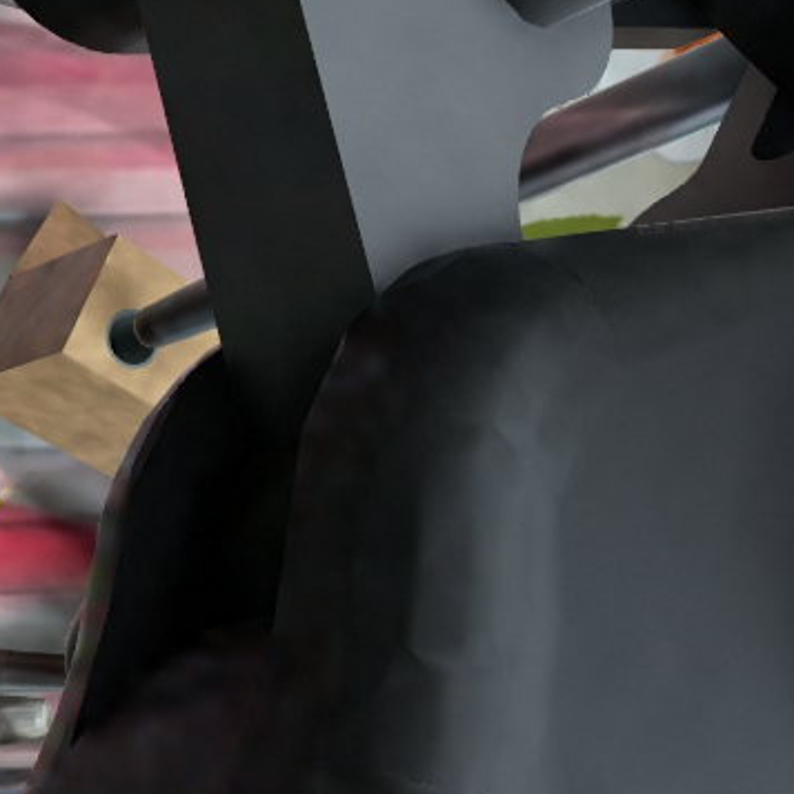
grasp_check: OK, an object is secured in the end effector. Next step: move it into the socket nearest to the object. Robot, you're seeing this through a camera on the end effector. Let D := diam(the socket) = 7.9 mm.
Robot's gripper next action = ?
Tilt the object's tail end 3° down in the image and 6° closer to the camera, pivoting on its leading end. Move the object 0.5 mm down in the image and 0.9 mm farther from the camera. Then push it straight in.
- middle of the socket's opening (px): [132, 338]
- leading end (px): [148, 329]
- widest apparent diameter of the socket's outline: 52 px
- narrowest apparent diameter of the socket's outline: 46 px
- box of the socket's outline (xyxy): [109, 312, 155, 364]
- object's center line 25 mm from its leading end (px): [262, 279]
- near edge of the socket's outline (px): [110, 346]
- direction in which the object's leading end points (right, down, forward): [-0.81, 0.35, 0.47]
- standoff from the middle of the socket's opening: 5.6 mm
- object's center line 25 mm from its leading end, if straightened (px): [253, 294]
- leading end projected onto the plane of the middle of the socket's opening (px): [126, 336]
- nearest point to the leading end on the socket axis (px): [154, 331]
